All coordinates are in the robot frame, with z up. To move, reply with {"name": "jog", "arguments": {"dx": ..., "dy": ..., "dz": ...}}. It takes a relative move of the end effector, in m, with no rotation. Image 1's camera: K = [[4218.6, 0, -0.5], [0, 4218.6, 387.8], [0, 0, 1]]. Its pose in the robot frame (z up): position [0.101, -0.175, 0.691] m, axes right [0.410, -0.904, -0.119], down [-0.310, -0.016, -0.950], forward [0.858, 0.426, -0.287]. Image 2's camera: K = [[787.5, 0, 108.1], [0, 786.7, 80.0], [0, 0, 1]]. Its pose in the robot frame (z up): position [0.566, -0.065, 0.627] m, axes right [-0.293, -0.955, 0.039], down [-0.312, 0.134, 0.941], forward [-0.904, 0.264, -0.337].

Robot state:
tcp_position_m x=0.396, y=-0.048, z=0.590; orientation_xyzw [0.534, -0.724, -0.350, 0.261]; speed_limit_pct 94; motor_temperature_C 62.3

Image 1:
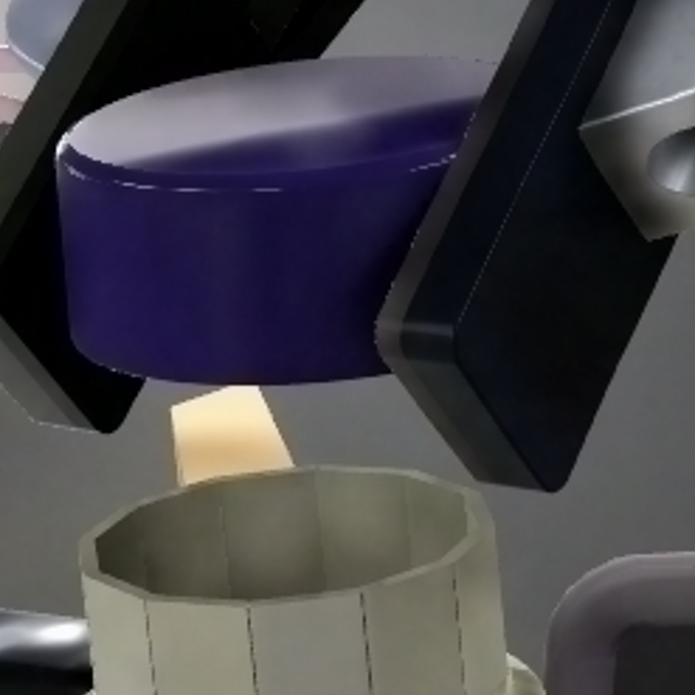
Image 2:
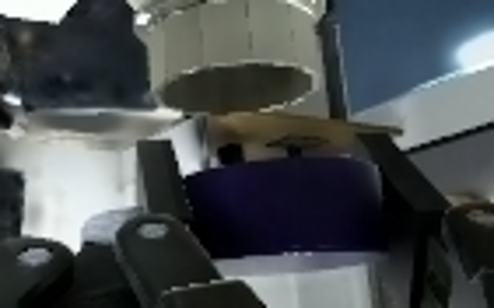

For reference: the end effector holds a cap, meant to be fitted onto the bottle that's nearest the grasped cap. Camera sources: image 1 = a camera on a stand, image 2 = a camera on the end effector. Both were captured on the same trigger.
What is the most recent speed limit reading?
94%

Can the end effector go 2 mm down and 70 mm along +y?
{"name": "jog", "arguments": {"dx": 0.000, "dy": 0.070, "dz": -0.002}}
